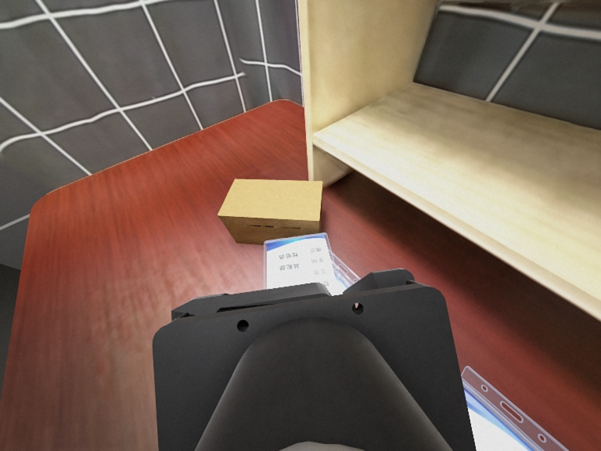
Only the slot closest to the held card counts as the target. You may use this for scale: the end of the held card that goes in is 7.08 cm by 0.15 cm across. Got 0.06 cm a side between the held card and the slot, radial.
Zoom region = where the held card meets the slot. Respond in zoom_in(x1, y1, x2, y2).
zoom_in(210, 160, 370, 320)
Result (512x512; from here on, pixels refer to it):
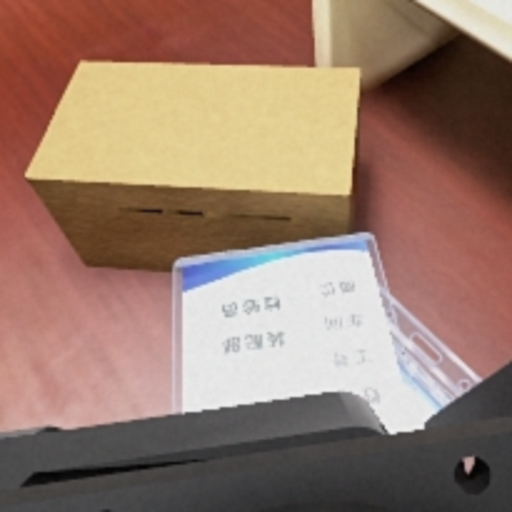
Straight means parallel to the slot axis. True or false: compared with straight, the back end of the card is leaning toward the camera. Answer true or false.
true
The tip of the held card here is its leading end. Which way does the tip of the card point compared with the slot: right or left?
Left
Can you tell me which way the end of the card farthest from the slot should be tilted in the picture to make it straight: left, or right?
Left
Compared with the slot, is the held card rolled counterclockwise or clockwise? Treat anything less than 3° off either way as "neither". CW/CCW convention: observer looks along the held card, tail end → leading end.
neither
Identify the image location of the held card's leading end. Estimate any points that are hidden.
[273, 245]
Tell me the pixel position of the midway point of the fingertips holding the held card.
[301, 467]
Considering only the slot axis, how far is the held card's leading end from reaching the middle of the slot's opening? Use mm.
10.4 mm
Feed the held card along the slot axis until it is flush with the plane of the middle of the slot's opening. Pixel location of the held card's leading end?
[277, 221]
